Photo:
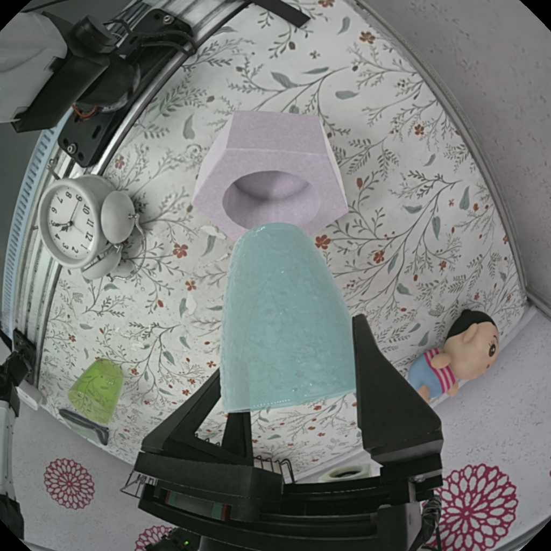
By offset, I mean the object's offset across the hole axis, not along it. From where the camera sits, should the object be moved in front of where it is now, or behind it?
in front
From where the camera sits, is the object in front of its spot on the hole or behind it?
behind
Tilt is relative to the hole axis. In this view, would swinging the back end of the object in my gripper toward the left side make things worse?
No
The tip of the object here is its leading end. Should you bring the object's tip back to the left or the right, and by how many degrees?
The right, 8°
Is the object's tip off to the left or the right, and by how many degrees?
The left, 8°
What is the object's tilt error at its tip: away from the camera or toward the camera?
The tip is off by 7° away from the camera.
